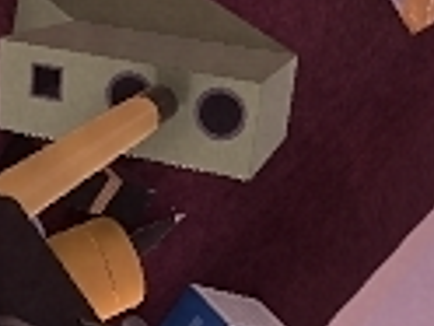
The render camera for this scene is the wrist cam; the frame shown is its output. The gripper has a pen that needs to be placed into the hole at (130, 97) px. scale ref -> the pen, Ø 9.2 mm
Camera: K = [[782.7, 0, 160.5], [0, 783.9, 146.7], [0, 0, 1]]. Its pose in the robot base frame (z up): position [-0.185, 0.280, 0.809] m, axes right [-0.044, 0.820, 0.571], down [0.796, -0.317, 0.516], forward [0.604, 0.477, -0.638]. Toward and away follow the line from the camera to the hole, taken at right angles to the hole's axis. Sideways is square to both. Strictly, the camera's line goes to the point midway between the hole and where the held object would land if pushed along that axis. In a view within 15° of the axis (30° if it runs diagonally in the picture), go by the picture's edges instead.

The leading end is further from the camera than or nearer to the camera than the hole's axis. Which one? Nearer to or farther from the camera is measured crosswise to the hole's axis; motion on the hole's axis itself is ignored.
nearer
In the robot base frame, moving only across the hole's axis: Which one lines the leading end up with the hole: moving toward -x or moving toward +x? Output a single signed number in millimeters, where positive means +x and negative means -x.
1.1
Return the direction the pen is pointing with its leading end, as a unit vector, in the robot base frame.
[0.25, 0.84, -0.47]
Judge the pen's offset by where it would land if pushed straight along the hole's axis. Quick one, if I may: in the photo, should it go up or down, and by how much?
Up, 4.6 mm
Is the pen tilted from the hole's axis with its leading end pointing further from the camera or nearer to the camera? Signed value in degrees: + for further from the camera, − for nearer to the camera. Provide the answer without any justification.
-5
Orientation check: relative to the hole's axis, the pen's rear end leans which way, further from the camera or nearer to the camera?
further
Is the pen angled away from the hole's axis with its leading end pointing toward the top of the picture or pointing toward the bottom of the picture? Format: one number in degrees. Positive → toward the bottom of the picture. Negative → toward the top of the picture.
-1
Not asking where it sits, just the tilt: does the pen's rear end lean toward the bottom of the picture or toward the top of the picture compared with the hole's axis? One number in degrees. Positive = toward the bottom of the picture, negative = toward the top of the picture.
1
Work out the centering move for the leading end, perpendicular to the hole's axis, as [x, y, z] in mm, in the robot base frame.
[1.1, -4.9, -6.9]
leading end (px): [162, 102]
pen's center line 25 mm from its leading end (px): [114, 132]
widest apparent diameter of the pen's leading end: 38 px
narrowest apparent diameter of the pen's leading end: 33 px
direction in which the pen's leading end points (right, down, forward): [0.41, -0.31, 0.86]
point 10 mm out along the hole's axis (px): [113, 105]
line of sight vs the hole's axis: 25 degrees
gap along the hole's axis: 0.6 mm
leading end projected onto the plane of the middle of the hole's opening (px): [162, 101]
